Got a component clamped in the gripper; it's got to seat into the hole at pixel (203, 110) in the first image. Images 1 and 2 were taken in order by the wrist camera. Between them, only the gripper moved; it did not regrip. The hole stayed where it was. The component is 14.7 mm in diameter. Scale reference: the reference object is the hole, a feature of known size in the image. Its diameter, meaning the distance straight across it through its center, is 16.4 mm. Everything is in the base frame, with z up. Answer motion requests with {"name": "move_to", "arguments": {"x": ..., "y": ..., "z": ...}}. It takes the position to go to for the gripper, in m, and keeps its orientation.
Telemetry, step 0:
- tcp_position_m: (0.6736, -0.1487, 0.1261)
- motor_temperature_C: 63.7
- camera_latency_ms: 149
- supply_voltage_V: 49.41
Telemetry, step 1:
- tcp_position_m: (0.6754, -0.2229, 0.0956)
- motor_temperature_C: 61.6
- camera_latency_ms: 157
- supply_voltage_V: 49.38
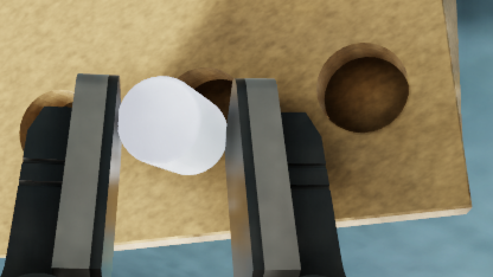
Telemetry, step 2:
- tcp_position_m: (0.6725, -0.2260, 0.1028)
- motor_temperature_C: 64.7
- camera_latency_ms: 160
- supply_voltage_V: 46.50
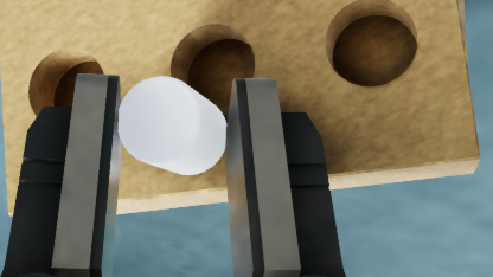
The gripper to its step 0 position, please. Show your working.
Now at (0.6725, -0.2260, 0.1028)
Move by (0.0011, 0.0773, 0.0233)
x: 0.6725 + 0.0011 = 0.6736
y: -0.2260 + 0.0773 = -0.1487
z: 0.1028 + 0.0233 = 0.1261
Final answer: {"name": "move_to", "arguments": {"x": 0.6736, "y": -0.1487, "z": 0.1261}}

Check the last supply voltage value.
46.50 V
